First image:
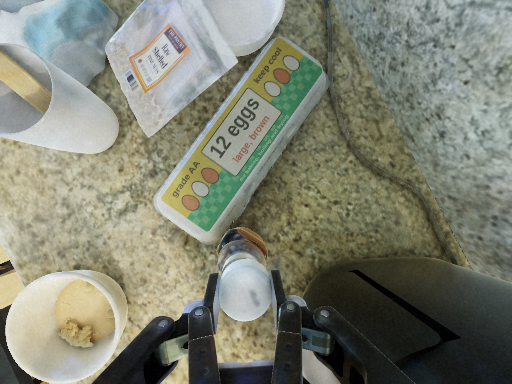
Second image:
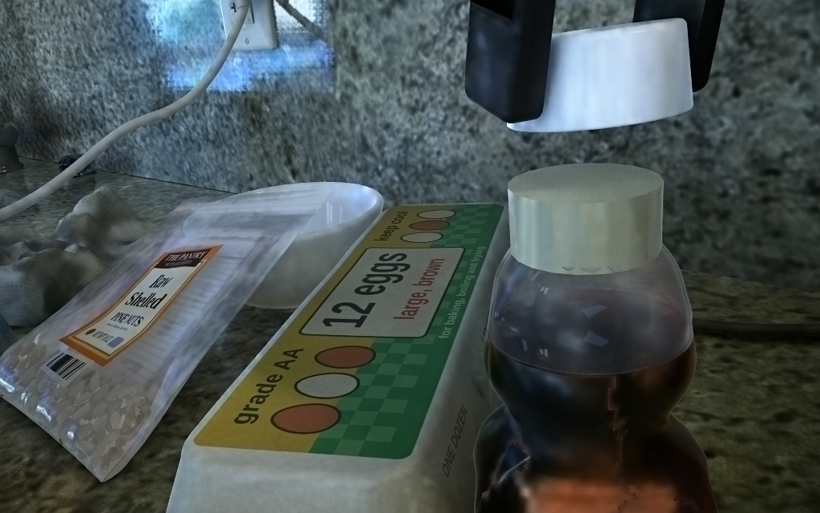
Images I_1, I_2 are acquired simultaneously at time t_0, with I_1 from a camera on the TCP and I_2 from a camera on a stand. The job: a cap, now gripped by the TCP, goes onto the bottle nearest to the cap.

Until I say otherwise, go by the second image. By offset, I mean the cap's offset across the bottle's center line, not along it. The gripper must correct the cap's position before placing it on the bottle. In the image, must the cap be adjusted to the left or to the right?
To the left
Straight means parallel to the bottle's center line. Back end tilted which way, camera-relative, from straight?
Away from the camera.
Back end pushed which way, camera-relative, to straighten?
Toward the camera.
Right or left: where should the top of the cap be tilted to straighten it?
right
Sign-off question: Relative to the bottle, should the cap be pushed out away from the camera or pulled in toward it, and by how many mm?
In toward the camera, 2.4 mm
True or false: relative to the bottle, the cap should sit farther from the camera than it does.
False
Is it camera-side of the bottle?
No.
